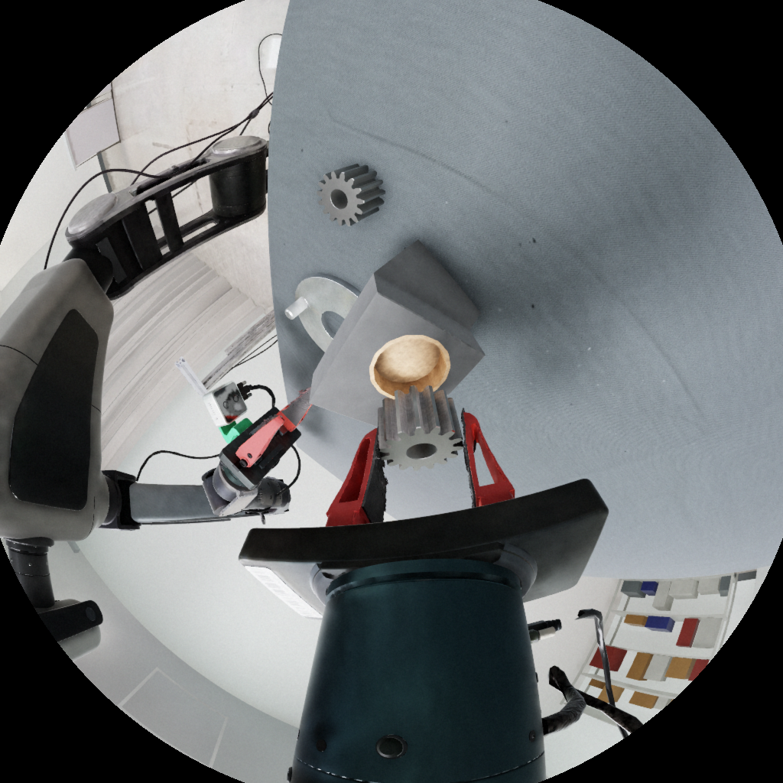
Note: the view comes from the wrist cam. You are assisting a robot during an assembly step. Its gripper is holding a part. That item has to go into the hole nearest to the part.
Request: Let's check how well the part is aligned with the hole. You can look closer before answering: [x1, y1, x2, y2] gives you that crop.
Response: [310, 300, 510, 500]
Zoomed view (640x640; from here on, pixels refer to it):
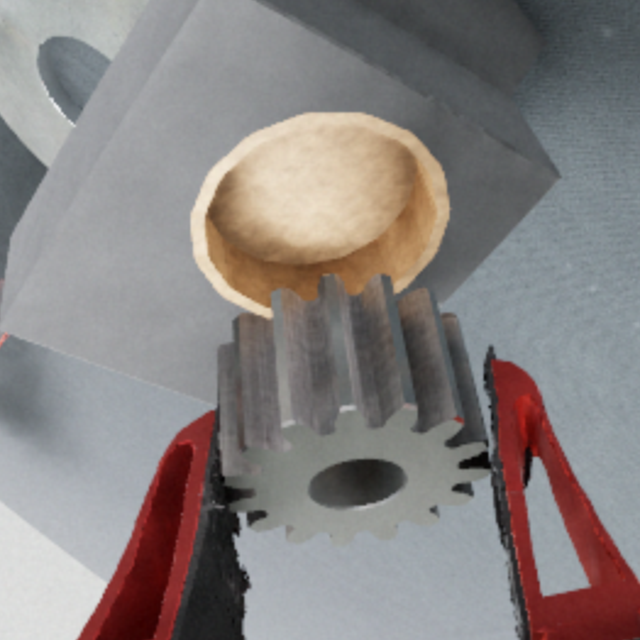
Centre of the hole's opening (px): (322, 225)
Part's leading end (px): (340, 356)
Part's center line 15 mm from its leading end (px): (350, 429)
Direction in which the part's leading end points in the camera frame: [-0.05, -0.74, 0.67]
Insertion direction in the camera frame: [-0.12, -0.66, 0.74]
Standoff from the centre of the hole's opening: 26.6 mm
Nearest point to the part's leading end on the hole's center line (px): (348, 323)
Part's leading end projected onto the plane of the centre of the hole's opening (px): (315, 258)
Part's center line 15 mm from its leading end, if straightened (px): (356, 422)
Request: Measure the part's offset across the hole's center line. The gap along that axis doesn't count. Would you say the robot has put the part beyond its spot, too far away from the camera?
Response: Yes
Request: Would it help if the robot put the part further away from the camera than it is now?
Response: No
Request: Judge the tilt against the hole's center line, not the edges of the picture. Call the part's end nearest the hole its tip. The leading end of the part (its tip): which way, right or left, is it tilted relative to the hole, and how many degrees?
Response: Right, 5°
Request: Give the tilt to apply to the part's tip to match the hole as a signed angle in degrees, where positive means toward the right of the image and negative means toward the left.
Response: -5°
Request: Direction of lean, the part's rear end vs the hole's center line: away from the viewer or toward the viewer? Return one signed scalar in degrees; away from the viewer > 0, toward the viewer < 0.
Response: 5
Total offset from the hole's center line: 7.8 mm
